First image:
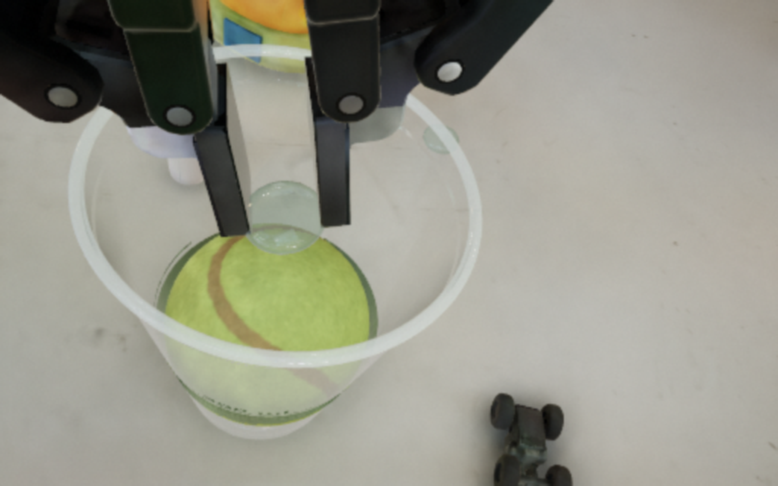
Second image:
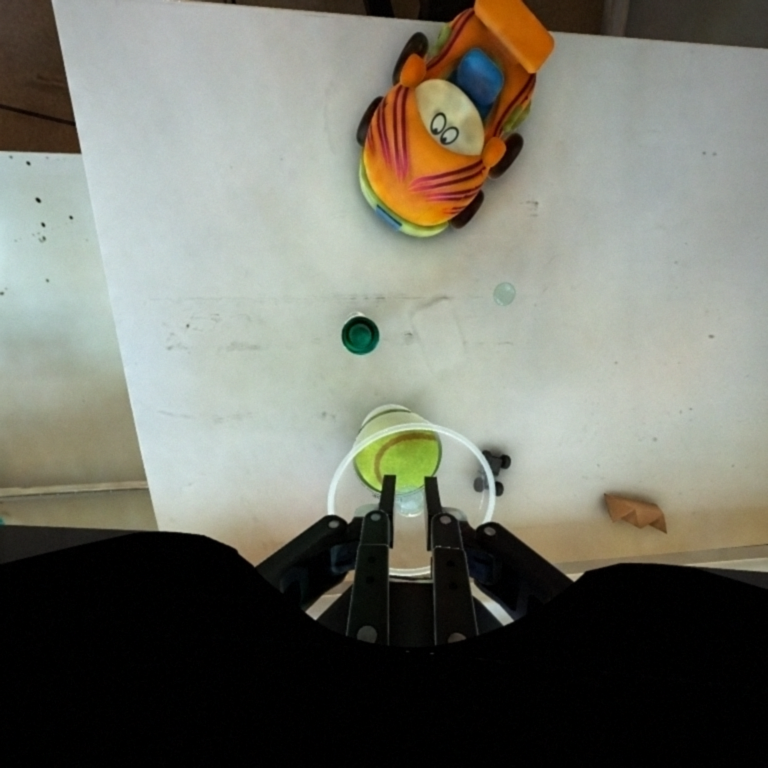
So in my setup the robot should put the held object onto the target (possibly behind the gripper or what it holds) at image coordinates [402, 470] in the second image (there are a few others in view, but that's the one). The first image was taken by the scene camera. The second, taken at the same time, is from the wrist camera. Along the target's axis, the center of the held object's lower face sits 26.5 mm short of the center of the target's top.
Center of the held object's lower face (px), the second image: (409, 498)
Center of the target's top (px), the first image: (277, 269)
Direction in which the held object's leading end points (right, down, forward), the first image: [-0.05, 0.54, 0.84]
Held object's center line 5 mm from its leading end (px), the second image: (409, 503)
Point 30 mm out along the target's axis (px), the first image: (286, 203)
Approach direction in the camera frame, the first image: [-0.22, 0.57, 0.79]
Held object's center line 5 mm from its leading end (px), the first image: (283, 211)
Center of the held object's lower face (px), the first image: (285, 223)
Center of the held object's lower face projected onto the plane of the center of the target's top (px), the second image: (402, 475)

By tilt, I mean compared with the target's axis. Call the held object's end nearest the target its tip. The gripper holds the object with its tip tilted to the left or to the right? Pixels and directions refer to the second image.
The tip is tilted to the right.

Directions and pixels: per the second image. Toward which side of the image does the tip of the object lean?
Right

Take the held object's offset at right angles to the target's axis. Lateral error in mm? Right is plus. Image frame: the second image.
-1 mm

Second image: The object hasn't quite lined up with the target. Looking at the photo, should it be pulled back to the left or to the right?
It should be pulled back to the right.
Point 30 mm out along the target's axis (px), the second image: (410, 496)

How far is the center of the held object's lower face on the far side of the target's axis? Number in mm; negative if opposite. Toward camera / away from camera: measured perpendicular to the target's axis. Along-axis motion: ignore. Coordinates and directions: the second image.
3

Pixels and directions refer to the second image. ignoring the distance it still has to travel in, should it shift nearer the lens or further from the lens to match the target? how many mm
nearer the lens, 3 mm
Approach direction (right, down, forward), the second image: [-0.10, -0.24, 0.97]
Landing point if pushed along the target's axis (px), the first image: (277, 279)

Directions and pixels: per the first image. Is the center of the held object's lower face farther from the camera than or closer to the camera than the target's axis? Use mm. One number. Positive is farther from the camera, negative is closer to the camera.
-3

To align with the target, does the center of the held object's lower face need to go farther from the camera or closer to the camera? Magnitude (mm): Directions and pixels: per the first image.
Farther, 3 mm
